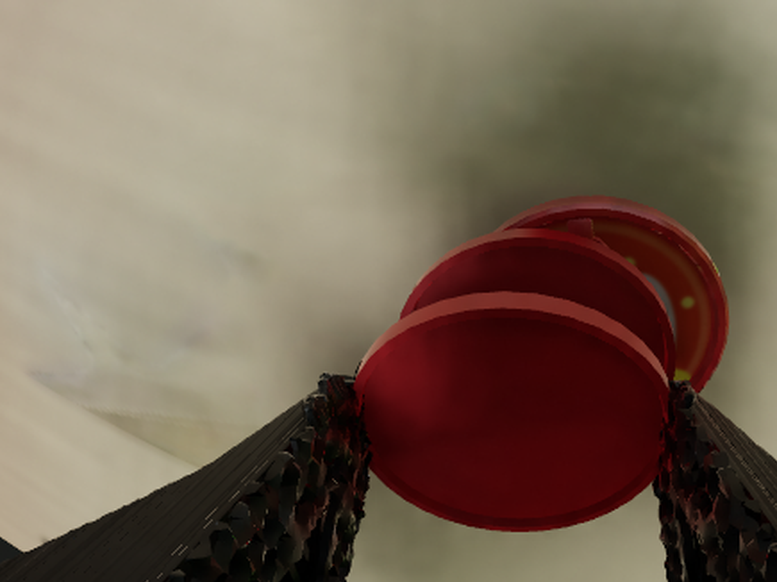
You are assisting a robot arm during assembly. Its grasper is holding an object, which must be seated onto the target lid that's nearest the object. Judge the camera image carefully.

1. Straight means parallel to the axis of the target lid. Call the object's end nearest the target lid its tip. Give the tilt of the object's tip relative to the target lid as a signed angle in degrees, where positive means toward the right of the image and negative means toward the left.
-4°
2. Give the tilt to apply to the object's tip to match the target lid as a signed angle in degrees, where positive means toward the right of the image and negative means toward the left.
+4°
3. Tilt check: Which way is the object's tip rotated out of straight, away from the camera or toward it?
The tip is rotated 6° toward the camera.
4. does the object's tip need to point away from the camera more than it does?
yes
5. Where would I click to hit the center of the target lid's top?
(533, 367)
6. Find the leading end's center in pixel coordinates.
(512, 419)
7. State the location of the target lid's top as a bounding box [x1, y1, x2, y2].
[394, 238, 675, 468]
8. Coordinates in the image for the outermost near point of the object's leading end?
(531, 290)
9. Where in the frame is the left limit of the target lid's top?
(394, 344)
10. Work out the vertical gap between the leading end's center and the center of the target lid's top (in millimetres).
15.3
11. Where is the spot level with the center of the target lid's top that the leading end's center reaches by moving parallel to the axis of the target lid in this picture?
(521, 364)
